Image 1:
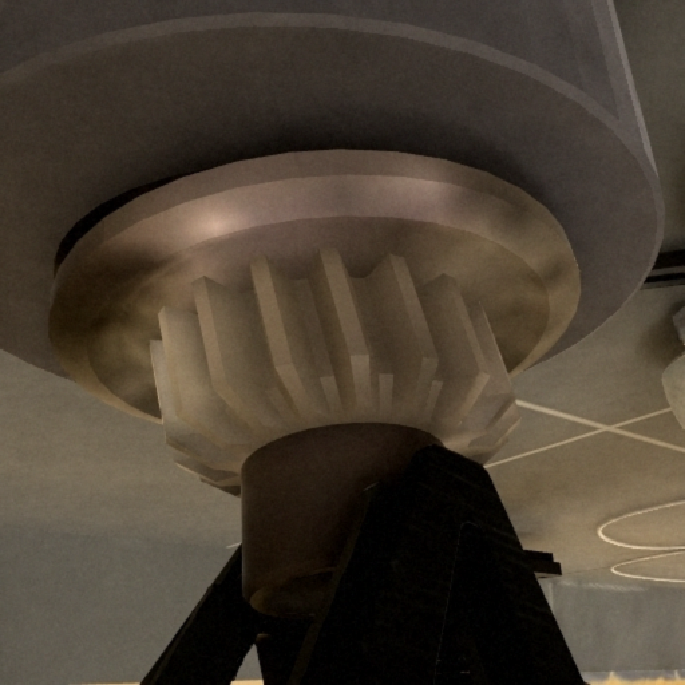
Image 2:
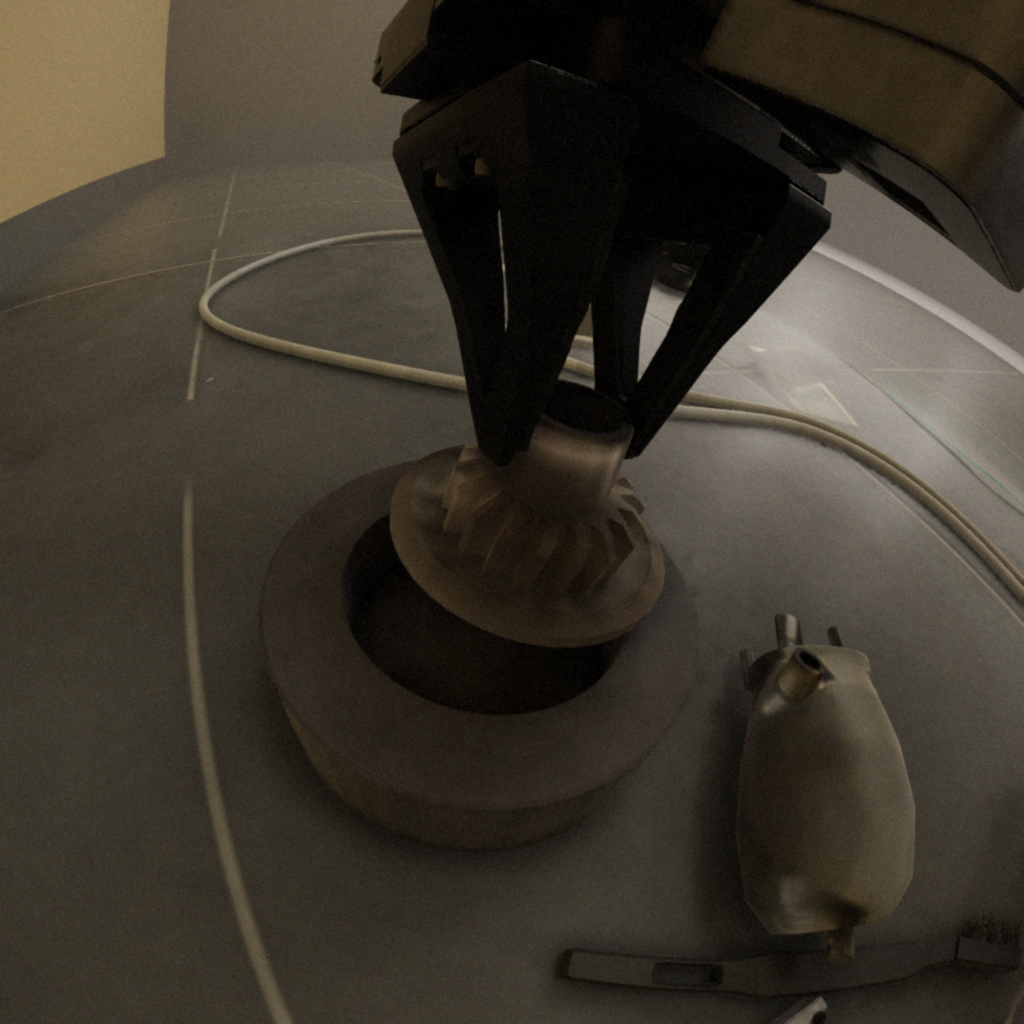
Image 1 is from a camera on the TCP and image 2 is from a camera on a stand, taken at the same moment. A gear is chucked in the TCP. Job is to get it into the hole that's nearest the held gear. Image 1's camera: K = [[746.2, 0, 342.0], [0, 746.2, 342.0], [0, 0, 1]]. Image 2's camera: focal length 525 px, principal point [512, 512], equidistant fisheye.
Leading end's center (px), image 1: [318, 311]
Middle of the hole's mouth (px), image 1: [293, 301]
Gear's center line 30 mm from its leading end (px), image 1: [338, 487]
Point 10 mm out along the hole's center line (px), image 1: [293, 349]
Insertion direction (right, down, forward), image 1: [-0.03, -0.91, 0.42]
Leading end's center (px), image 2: [527, 538]
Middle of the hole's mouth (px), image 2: [485, 586]
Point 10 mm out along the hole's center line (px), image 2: [489, 562]
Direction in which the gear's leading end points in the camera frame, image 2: [-0.24, 0.75, 0.61]
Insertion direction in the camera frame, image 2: [-0.13, 0.75, 0.65]
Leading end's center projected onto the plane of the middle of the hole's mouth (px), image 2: [522, 561]
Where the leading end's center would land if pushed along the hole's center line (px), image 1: [317, 259]

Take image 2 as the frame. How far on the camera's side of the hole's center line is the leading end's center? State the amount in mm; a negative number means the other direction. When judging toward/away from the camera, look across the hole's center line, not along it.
-12.3

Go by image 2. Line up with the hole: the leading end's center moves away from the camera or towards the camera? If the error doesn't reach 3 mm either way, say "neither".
Towards

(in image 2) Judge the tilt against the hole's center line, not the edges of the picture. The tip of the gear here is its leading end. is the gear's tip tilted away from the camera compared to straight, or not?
no

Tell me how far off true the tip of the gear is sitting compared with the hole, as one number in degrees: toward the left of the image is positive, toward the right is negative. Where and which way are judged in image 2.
5.7°

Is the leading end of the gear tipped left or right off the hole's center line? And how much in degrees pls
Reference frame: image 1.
Left, 4.4°

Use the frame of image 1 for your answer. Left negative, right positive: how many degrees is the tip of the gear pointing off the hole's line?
-4.4°
